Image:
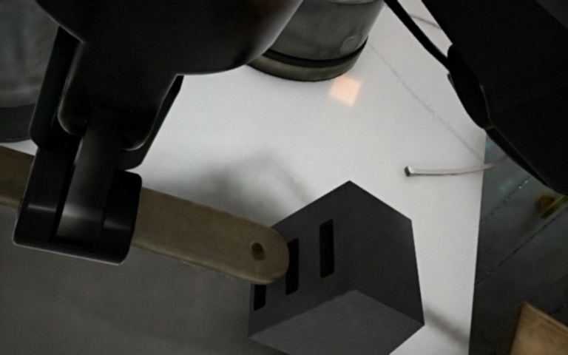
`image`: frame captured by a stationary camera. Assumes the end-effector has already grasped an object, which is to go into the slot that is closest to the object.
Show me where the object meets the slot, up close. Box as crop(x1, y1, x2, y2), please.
crop(60, 90, 320, 350)
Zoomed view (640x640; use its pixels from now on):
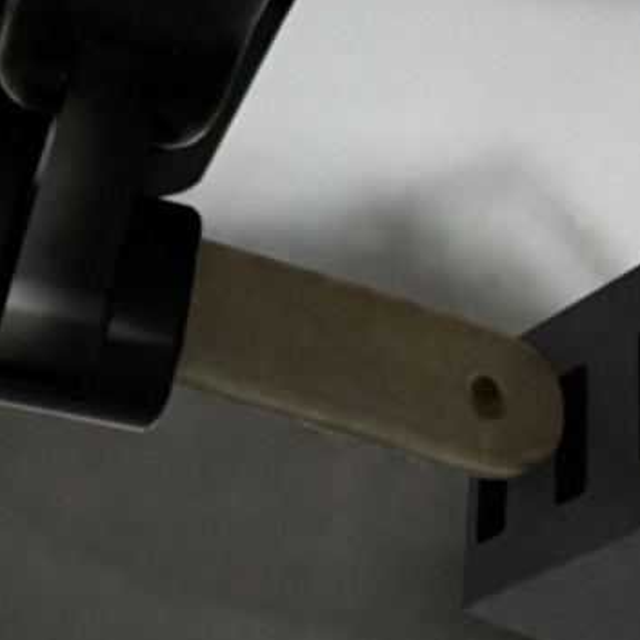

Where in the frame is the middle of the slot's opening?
(571, 433)

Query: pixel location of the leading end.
(555, 423)

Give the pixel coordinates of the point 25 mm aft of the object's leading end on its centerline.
(444, 389)

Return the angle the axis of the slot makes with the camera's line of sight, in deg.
54

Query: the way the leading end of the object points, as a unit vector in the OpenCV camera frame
[0.84, 0.31, 0.44]

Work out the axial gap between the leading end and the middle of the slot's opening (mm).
4.6

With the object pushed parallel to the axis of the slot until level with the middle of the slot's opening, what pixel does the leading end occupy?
(572, 431)

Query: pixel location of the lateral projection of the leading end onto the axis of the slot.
(554, 424)

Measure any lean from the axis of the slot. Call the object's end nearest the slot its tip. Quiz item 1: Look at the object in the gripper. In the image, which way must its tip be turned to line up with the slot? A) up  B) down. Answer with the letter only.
B

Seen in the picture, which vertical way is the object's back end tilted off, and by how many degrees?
Down, 9°

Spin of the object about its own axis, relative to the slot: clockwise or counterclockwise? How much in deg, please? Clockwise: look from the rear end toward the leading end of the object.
4° clockwise

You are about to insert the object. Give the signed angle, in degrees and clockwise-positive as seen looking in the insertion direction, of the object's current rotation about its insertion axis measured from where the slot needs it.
+4°

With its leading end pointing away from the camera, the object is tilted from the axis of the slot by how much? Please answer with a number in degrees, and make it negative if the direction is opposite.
-7

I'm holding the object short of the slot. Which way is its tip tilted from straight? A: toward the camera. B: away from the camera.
A

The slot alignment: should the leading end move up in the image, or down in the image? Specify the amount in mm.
0.3 mm down
